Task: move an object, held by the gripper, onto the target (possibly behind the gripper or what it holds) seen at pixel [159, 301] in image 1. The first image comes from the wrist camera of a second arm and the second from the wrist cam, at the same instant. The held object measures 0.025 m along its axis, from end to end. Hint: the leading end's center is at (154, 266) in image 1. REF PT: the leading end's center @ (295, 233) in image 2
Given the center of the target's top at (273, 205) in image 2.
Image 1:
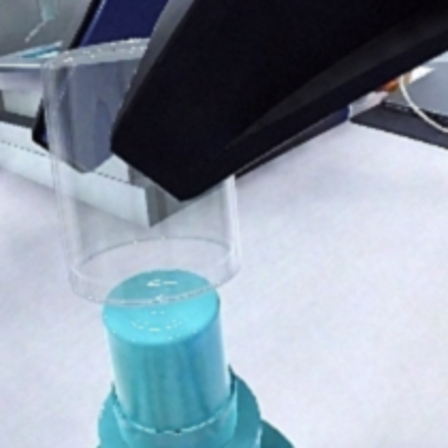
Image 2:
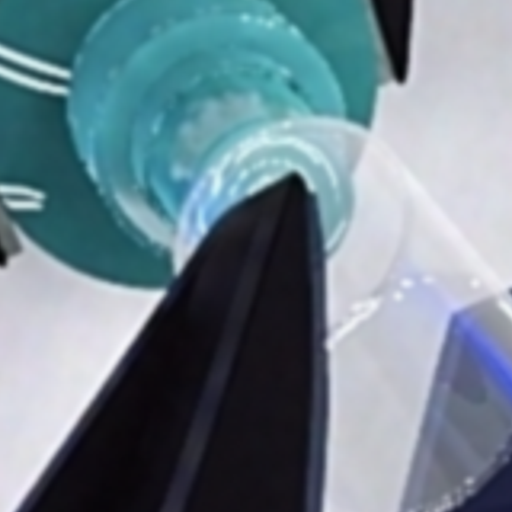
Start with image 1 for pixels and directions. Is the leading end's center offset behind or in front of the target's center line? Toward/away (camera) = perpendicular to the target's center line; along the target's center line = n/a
behind
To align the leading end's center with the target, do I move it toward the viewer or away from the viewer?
toward
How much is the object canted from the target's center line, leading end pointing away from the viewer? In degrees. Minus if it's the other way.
-12.5
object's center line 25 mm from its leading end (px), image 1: (130, 49)
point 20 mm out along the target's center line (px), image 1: (141, 142)
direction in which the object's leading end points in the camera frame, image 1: [0.07, 0.91, 0.40]
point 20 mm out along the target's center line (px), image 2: (330, 283)
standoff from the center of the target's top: 4 mm
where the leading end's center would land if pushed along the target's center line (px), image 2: (285, 219)
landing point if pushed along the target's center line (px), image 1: (157, 292)
